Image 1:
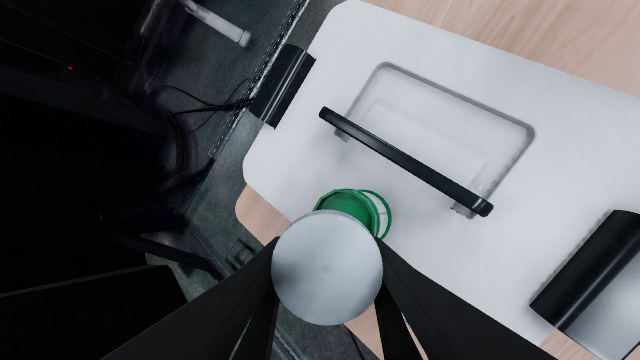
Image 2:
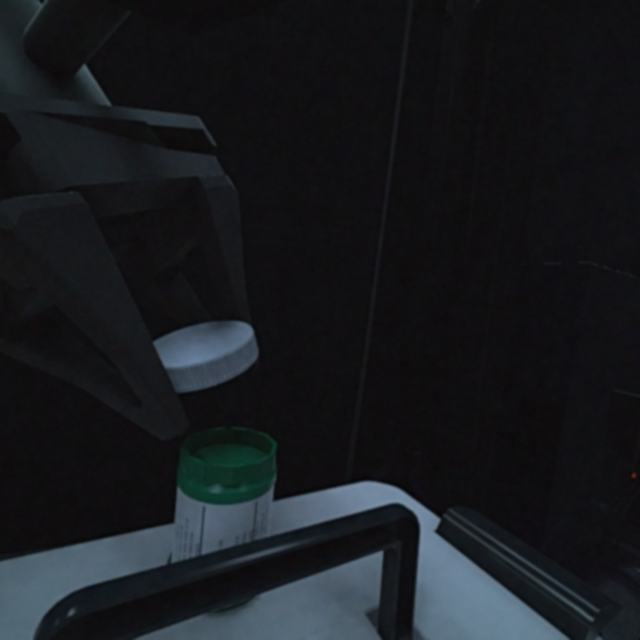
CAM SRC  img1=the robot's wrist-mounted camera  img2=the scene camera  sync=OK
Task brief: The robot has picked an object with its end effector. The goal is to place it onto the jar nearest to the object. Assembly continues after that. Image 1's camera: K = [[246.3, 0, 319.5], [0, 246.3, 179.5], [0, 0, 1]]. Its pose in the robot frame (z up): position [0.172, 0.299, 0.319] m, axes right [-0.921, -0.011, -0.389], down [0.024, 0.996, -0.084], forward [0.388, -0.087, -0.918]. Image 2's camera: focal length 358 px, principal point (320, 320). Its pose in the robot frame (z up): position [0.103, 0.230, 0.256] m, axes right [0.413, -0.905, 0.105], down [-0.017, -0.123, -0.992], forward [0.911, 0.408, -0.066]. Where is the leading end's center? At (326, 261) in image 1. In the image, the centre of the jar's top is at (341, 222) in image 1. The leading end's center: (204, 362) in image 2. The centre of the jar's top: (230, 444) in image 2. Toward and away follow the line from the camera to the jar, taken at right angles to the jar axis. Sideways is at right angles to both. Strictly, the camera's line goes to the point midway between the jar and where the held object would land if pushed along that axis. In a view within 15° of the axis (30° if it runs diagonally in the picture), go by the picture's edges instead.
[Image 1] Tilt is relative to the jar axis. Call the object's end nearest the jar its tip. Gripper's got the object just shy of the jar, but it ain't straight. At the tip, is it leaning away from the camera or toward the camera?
Away
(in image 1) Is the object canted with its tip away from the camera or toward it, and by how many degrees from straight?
Tip away from the camera, 17°
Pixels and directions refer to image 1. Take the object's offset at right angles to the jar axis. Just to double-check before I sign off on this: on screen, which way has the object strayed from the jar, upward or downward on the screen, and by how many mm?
Downward, 13.0 mm
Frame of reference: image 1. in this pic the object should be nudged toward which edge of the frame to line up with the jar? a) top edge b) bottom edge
a
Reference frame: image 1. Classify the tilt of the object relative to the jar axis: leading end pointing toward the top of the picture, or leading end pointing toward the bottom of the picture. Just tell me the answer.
up
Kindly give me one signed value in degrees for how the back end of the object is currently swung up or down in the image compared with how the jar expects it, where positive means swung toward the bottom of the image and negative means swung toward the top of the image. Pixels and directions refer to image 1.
+13°
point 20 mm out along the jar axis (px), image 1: (327, 226)
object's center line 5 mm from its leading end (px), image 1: (326, 265)
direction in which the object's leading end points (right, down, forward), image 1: [0.04, -0.01, 1.00]
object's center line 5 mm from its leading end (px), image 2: (201, 350)
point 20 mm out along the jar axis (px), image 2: (235, 392)
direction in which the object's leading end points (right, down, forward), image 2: [0.13, 0.93, 0.34]
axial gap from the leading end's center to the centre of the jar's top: 29.7 mm
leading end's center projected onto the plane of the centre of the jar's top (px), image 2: (197, 439)
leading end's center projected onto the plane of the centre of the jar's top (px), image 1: (348, 248)
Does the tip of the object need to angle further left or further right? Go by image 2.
Further left
